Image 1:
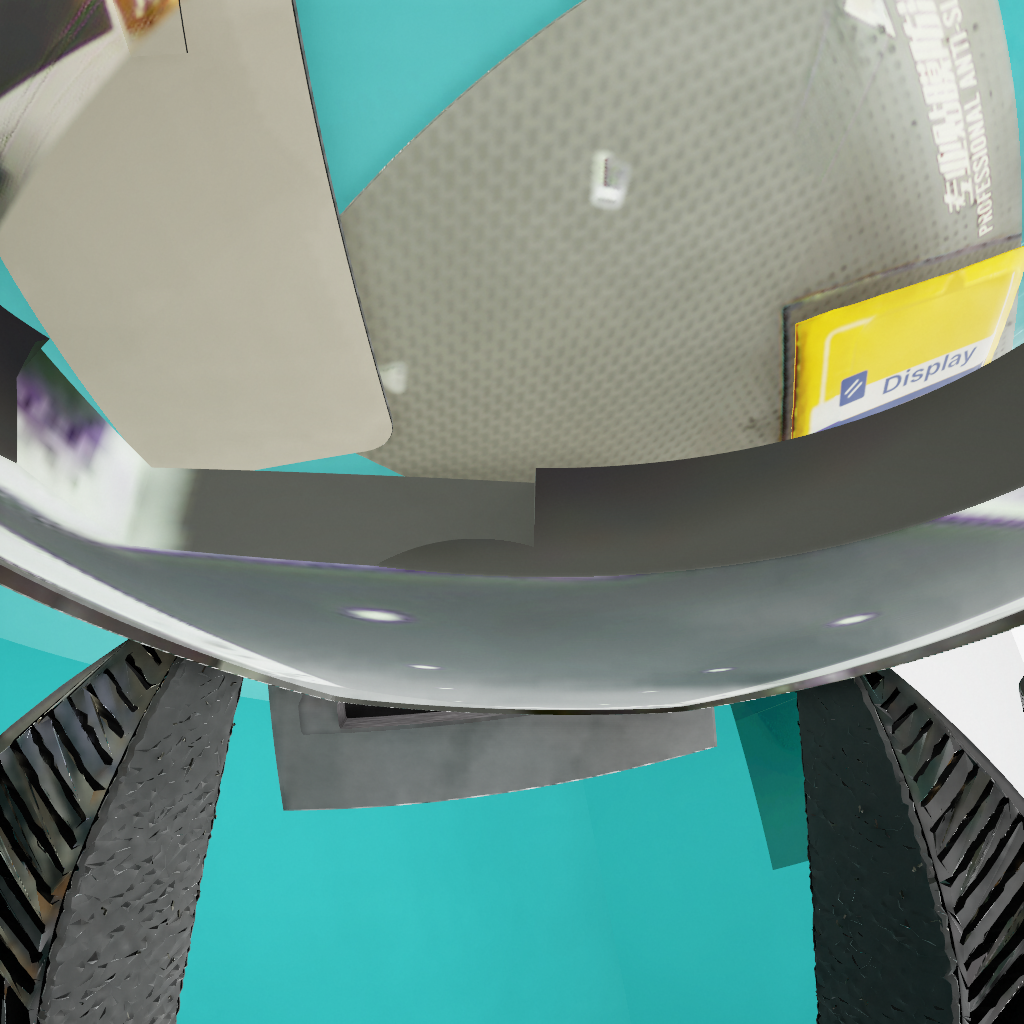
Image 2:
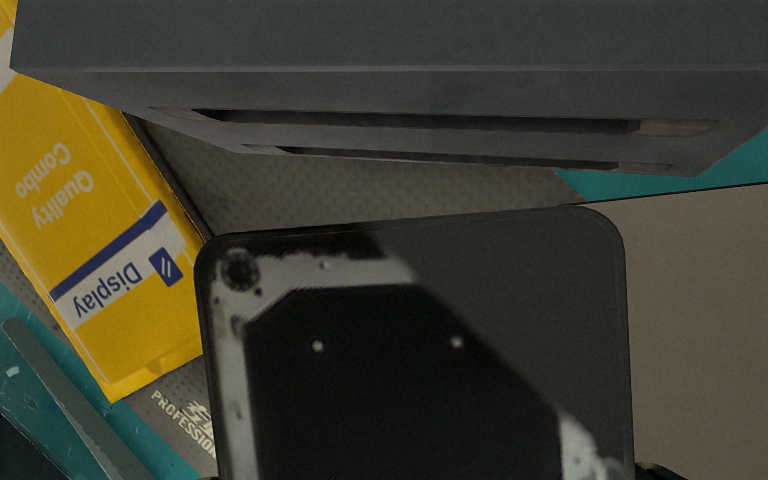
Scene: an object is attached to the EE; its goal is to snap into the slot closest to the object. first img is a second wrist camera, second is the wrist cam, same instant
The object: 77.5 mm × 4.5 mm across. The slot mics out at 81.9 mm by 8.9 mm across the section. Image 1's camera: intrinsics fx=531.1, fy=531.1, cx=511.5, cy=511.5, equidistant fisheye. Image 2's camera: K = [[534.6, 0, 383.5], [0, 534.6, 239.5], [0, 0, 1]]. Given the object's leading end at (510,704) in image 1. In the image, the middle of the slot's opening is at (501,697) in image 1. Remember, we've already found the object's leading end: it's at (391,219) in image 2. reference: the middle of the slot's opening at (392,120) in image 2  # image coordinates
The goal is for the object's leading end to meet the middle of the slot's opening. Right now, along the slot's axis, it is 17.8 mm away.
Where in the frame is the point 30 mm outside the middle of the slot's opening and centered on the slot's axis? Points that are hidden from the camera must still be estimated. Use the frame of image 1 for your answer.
(532,711)
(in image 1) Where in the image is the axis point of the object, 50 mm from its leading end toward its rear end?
(528,683)
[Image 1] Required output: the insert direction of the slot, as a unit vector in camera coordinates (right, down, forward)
[-0.22, 0.24, 0.95]
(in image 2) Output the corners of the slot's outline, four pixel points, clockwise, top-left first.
(188,108), (645,119), (637,134), (216,121)
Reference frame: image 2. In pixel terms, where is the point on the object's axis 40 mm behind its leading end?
(410,432)
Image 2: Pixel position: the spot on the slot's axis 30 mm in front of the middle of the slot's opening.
(374,286)
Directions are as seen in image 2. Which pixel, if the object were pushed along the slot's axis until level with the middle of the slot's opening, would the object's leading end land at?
(402,121)
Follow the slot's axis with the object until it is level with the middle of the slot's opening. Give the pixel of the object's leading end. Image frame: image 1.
(495,696)
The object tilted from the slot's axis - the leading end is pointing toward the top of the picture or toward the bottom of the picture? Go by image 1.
Down
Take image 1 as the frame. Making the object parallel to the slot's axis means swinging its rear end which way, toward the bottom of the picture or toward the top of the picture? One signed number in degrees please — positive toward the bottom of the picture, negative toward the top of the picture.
9
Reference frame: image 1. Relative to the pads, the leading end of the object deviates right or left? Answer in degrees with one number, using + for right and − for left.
-1
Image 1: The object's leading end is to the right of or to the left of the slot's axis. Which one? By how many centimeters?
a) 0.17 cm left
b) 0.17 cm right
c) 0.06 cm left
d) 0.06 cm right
a
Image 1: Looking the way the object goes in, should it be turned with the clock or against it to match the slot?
Against it
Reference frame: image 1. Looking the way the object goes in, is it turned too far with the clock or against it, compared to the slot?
With it
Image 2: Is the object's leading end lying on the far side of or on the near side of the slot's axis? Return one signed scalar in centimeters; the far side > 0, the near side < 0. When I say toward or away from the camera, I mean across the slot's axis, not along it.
-0.01
